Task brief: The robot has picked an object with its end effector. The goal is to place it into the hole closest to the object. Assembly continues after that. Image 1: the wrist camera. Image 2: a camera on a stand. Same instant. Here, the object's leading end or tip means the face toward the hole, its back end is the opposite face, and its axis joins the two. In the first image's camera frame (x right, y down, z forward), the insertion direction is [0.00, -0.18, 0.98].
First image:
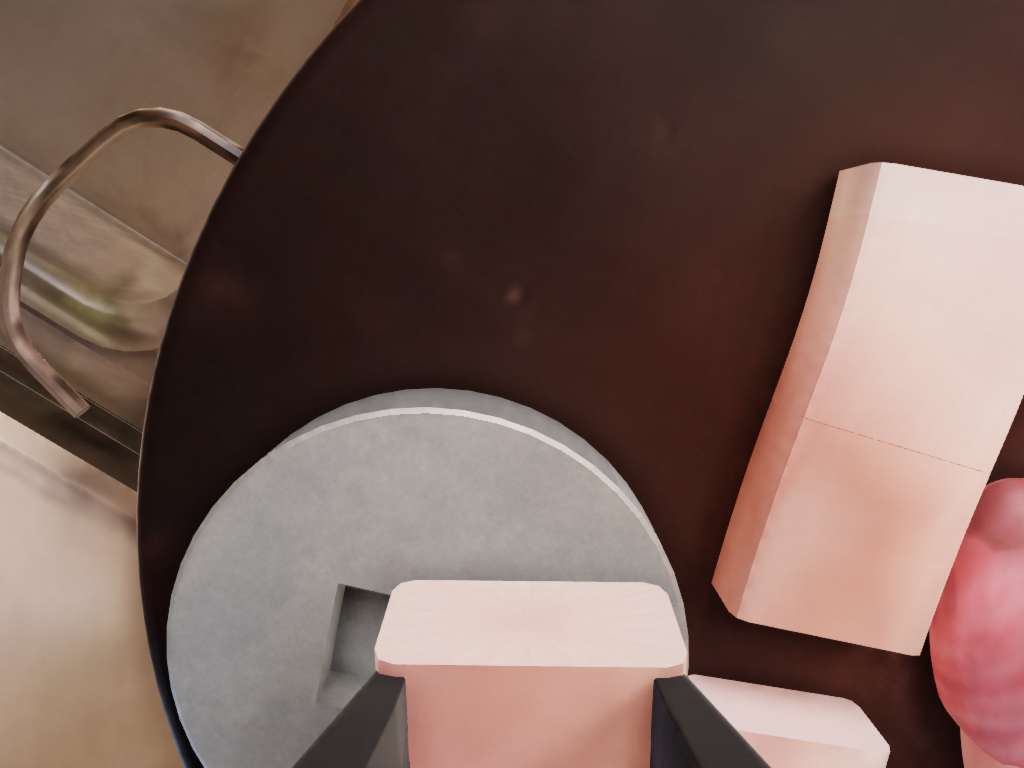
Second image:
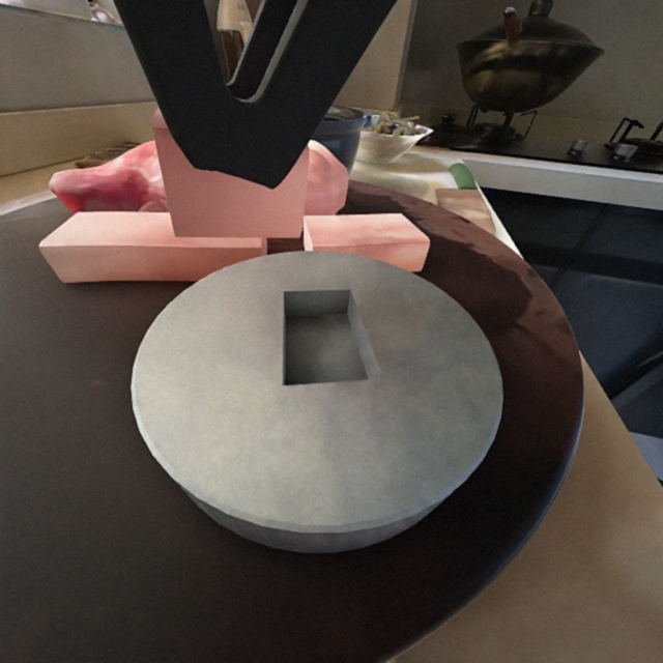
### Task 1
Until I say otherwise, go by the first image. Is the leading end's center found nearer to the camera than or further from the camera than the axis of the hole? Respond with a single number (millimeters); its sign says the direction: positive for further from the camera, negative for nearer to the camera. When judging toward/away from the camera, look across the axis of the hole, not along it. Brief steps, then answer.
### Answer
The first image: leading end at [530, 651], hole at [427, 664]
The second image: leading end at [231, 208], hole at [324, 328]
Let g be the gap along the axis, d the offset away from the first image's camera, and s the offset to the right in the first image
s ≈ 17.1 mm
In the first image it looks -4.4 mm out along the axis: 0.52 g + 0.85 d - 0.09 s = -4.4
In the second image it looks 29.0 mm out along the axis: 0.74 g + 0.18 d + 0.65 s = 29.0
Solving: g = 29.4 mm, d = -21.3 mm
=> -21.3
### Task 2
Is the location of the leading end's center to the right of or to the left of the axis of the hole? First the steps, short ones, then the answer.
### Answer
Leading end at [530, 651], hole at [427, 664]
Gap along the axis ≈ 29.7 mm
Pushed straight in, it lands at [526, 568]
Its miss has a component of 89.0 px to the right
Scale that way ≈ 5.22 px/mm
Offset = 89.0 / 5.22 = 17.0 mm
=> right
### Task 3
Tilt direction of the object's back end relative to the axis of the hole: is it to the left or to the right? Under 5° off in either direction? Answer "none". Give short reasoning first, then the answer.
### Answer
Leading end at [530, 651]
10 mm back along its center line: [530, 697]
If it were straight, that would be at [531, 690]
The difference has a component of 0.1 px to the left
At about 7.3 px/mm, that's 0.1 / 7.3 = 0.0 mm
Its back end leans asin(0.0 / 10) = 0° that way
=> none
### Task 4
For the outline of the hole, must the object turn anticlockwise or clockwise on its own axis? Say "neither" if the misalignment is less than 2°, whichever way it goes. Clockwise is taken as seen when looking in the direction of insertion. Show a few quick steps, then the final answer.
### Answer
Across its leading end, its midline runs from [404, 652] to [656, 650]
Matched to the hole, that would run from [405, 627] to [652, 675]
So it's rolled about 13° anticlockwise
=> clockwise
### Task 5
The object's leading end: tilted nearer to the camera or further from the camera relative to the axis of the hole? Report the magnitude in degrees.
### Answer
nearer, 7°
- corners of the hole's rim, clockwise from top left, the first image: [337, 583], [542, 624], [513, 741], [315, 702]
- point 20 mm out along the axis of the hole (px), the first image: [413, 729]
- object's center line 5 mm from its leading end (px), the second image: [230, 187]
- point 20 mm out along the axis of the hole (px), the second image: [328, 270]
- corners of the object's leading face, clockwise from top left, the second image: [177, 181], [265, 188], [299, 242], [176, 242]
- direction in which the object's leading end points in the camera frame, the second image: [-0.17, 0.74, 0.65]
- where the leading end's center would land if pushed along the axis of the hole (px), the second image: [248, 302]
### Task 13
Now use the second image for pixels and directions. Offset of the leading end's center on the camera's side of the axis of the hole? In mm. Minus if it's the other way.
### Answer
-15.1
